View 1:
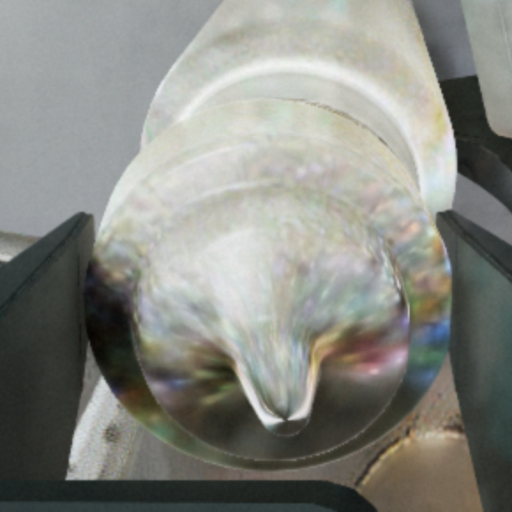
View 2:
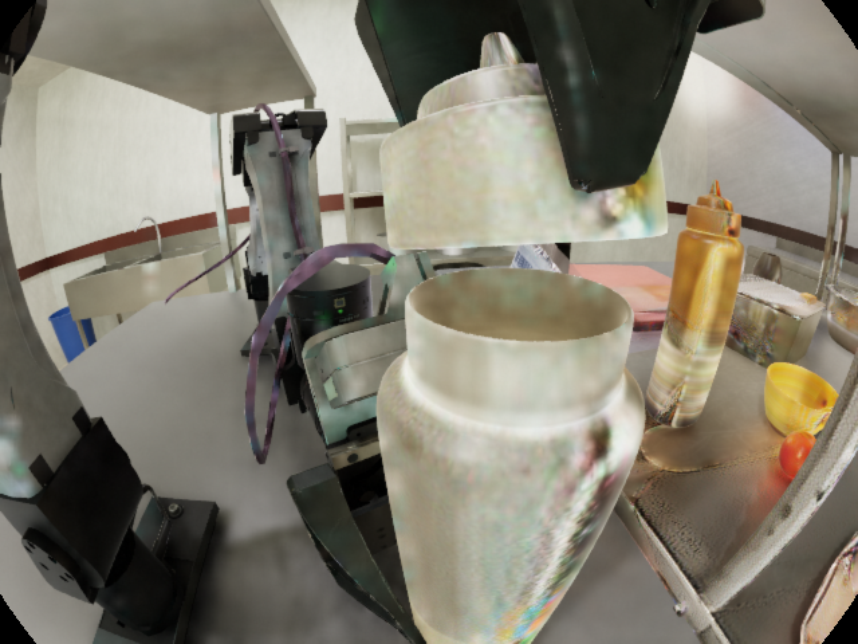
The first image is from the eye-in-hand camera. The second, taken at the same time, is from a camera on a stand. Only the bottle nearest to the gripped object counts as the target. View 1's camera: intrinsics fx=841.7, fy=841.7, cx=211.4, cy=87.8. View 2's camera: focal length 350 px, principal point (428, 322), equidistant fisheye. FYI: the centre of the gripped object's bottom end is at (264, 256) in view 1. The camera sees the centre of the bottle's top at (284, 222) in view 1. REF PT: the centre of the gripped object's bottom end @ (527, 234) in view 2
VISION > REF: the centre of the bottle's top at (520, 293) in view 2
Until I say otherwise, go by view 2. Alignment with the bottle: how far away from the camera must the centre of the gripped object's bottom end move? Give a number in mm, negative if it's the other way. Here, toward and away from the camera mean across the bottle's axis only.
+2.0
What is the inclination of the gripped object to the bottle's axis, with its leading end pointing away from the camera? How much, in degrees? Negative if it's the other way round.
-5
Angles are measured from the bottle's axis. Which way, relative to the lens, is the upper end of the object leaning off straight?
Away from the lens
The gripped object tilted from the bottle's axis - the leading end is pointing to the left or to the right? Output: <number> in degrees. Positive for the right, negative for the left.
+6
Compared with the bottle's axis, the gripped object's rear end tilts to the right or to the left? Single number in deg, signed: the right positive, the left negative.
-6
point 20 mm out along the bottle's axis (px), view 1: (274, 274)
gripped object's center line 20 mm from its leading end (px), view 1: (268, 313)
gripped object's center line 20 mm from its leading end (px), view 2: (518, 142)
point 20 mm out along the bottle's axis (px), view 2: (523, 206)
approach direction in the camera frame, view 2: [0.03, 0.93, 0.38]
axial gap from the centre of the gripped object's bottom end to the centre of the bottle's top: 14.2 mm
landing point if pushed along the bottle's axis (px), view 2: (525, 297)
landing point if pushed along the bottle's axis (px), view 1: (272, 221)
